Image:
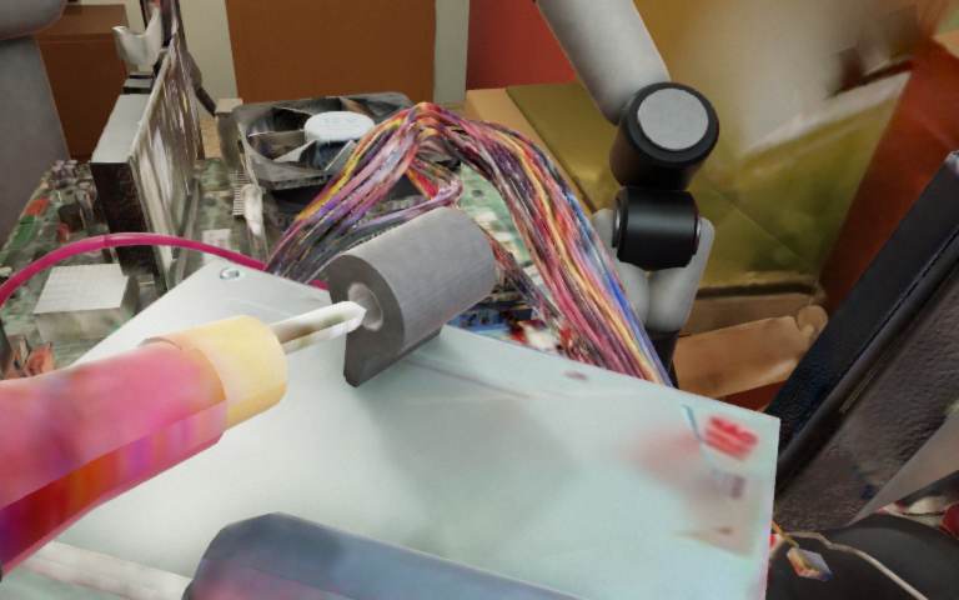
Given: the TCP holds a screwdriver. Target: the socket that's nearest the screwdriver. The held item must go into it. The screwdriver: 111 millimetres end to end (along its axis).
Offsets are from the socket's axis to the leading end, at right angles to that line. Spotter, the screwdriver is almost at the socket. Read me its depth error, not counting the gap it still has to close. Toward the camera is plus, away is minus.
+3.1 mm
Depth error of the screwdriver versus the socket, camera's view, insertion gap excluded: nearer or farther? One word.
nearer
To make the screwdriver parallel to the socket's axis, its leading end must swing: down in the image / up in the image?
up
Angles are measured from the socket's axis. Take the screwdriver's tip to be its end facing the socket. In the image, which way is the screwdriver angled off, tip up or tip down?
Tip down
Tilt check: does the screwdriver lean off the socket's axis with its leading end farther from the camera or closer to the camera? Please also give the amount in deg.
farther, 18°
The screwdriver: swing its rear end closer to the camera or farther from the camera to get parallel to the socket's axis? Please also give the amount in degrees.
farther, 18°
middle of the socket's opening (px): [364, 306]
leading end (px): [366, 309]
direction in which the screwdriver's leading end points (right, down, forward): [0.49, -0.21, 0.84]
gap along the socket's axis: 1.9 mm
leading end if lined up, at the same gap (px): [357, 310]
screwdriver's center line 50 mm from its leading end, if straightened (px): [110, 453]
